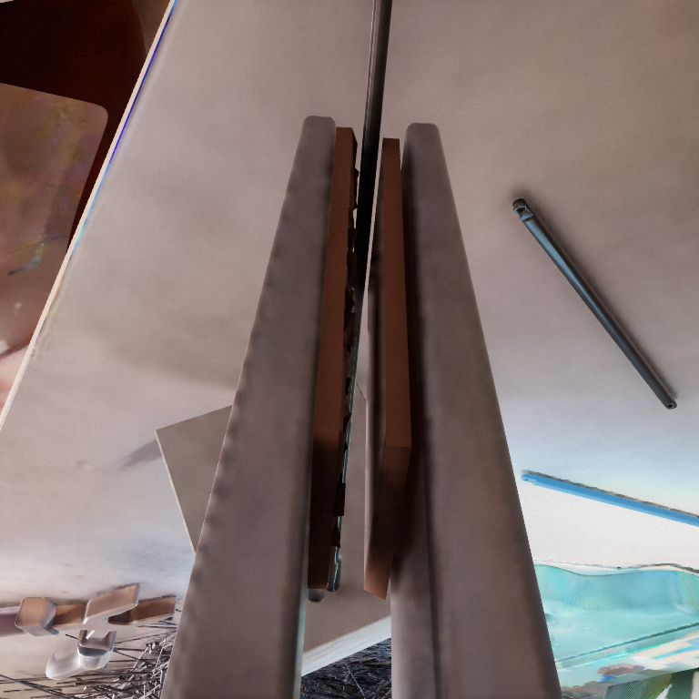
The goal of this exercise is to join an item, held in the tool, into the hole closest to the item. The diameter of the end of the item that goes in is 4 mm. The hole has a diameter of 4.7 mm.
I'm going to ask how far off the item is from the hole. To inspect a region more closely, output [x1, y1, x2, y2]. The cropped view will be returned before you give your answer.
[290, 540, 390, 640]
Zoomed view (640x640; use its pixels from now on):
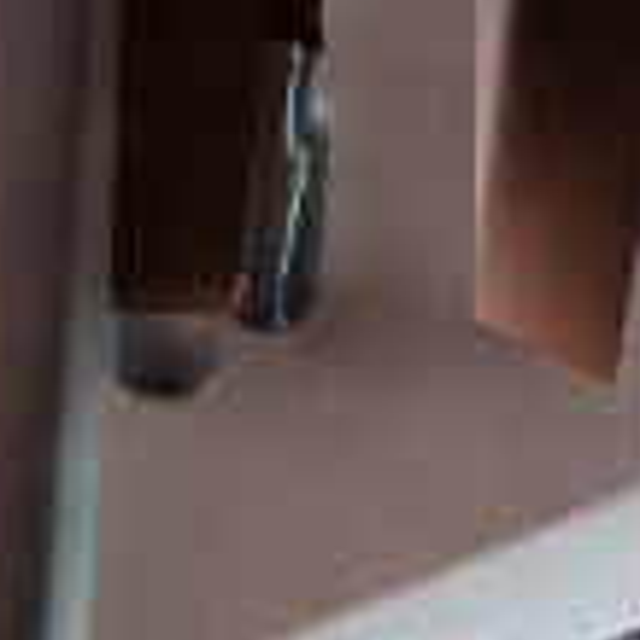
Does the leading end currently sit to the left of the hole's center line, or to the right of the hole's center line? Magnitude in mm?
Right, 3 mm
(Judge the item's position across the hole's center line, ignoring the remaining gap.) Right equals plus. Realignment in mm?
-3 mm
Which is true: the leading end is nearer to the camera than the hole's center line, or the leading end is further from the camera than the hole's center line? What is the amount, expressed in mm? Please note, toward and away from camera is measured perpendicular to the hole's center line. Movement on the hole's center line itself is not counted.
Further, 2 mm
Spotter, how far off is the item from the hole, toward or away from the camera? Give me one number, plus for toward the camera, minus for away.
-2 mm
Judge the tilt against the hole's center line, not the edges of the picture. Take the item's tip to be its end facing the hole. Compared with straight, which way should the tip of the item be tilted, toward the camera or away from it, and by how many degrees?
Away from the camera, 9°
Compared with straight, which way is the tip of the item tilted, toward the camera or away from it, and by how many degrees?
Toward the camera, 9°
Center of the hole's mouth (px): (161, 333)
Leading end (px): (264, 300)
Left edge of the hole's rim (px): (95, 326)
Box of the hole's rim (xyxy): [96, 268, 226, 399]
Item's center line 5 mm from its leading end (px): (269, 234)
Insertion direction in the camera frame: [-0.06, 0.56, 0.82]
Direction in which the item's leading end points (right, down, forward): [-0.06, 0.69, 0.72]
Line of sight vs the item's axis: 26°
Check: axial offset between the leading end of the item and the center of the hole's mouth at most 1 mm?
Yes
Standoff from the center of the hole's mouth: 0 mm
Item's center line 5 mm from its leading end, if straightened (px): (270, 256)
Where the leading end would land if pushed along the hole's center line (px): (263, 300)
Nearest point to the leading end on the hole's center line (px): (161, 333)
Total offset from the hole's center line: 4 mm
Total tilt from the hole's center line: 9°
